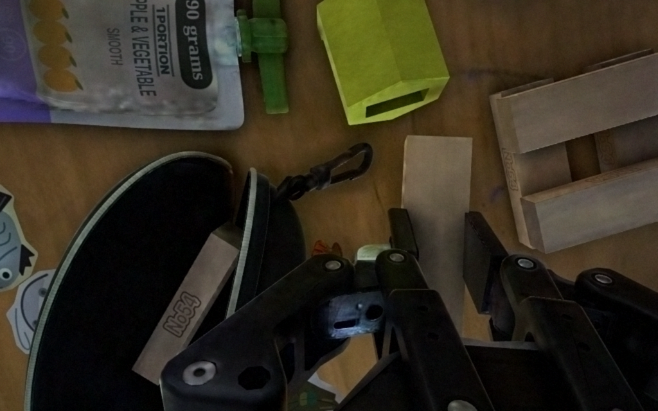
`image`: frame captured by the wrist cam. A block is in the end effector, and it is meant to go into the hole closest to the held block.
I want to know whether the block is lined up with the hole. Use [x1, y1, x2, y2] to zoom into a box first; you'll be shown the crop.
[330, 20, 630, 320]
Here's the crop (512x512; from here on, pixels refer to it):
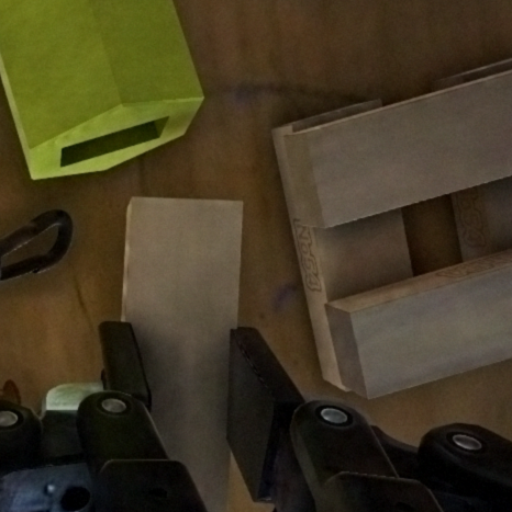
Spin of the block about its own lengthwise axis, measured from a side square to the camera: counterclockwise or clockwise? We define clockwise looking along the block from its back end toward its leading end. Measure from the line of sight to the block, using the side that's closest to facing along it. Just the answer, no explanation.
clockwise
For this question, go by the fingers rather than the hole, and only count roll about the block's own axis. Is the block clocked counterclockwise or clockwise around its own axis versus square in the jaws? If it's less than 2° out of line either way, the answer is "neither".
counterclockwise
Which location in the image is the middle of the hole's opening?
[112, 142]
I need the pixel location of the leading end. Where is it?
[182, 203]
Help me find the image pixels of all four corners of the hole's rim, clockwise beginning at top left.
[61, 148], [169, 115], [159, 137], [60, 167]
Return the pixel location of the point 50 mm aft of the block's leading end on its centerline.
[171, 421]
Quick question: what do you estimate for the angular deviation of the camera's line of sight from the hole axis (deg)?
74°
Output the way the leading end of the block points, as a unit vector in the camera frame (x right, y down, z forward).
[0.06, -1.00, 0.03]
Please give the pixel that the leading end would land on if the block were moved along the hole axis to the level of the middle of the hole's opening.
[158, 128]
